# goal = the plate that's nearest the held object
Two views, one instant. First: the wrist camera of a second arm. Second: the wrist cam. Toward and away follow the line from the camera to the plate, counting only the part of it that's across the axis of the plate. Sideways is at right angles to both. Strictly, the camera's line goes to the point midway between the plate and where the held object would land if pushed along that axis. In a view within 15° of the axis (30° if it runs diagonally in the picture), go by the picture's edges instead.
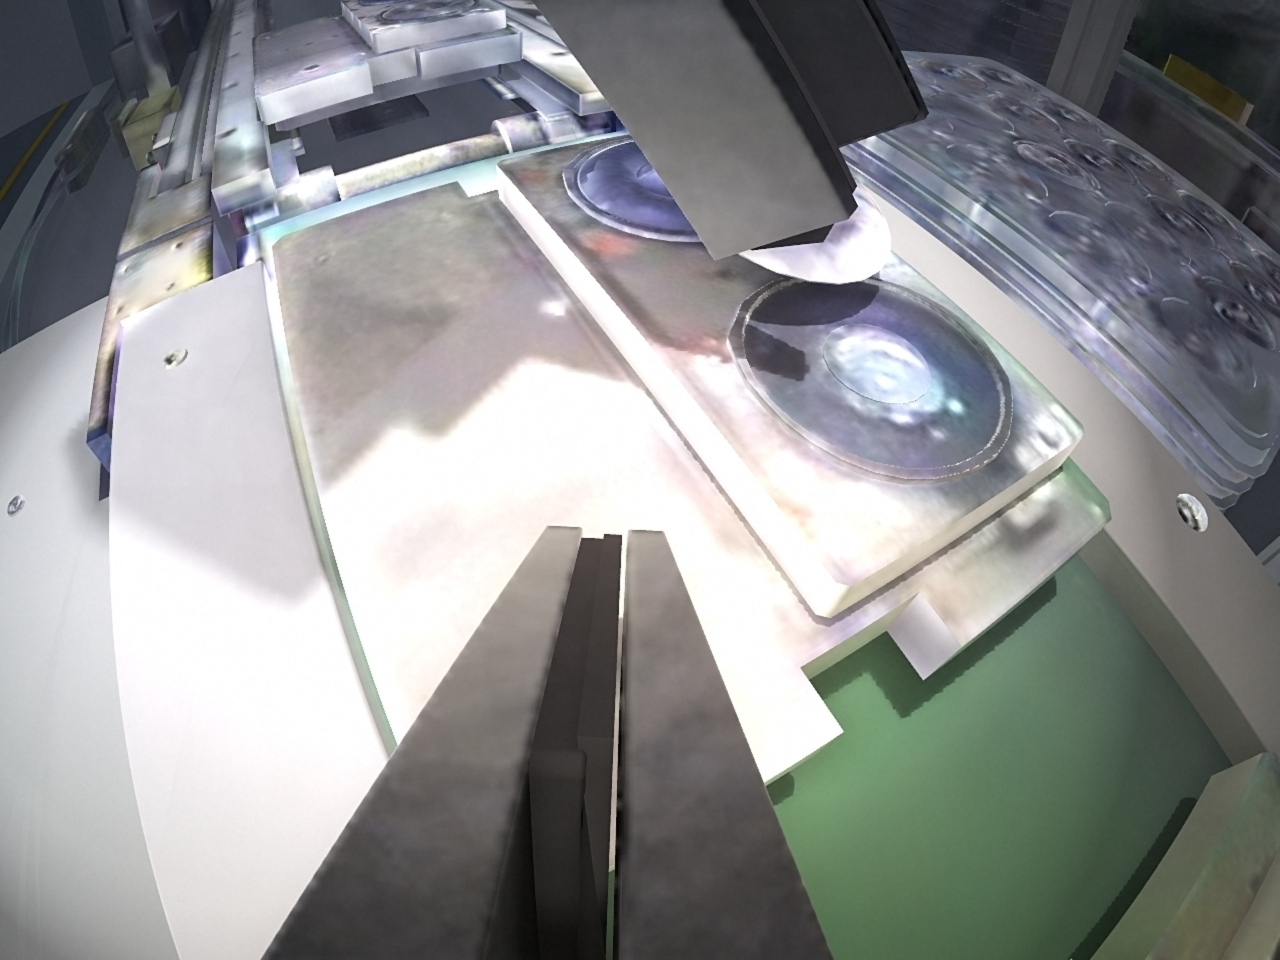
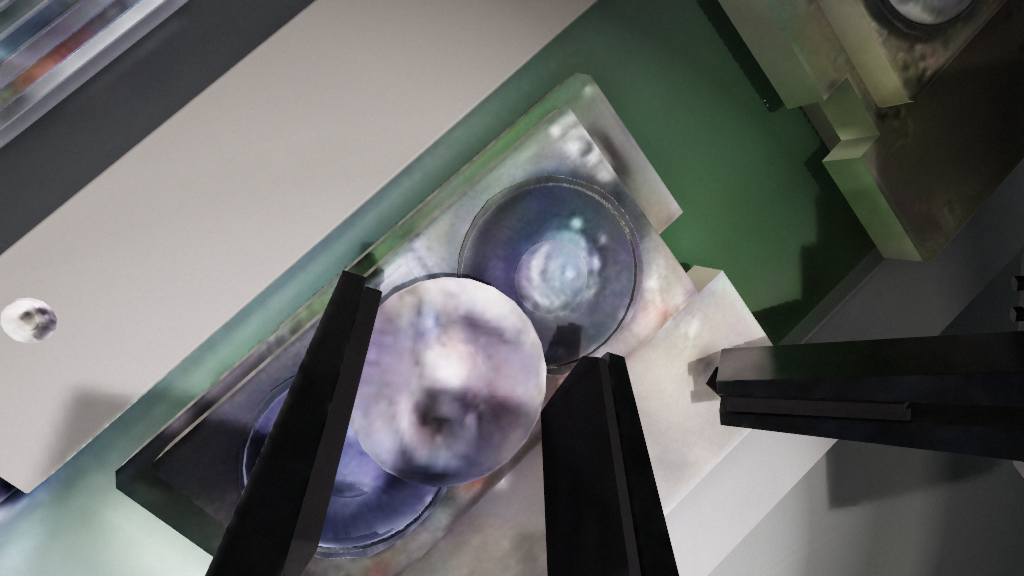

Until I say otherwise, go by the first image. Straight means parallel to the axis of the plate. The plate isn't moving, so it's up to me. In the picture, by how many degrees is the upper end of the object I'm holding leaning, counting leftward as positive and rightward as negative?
-13°
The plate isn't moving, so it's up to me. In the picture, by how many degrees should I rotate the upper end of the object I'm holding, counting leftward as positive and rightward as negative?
13°
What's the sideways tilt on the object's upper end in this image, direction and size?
Right, 13°
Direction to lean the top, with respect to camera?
Away from the camera.
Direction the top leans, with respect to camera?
Toward the camera.
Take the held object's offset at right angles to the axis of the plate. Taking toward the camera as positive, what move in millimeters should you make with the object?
3.1 mm
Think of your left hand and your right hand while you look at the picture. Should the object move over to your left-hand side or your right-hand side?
It should move over to the left-hand side.
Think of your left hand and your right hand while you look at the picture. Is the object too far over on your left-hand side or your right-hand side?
It's too far over on the right-hand side.
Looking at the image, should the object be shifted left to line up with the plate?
Yes
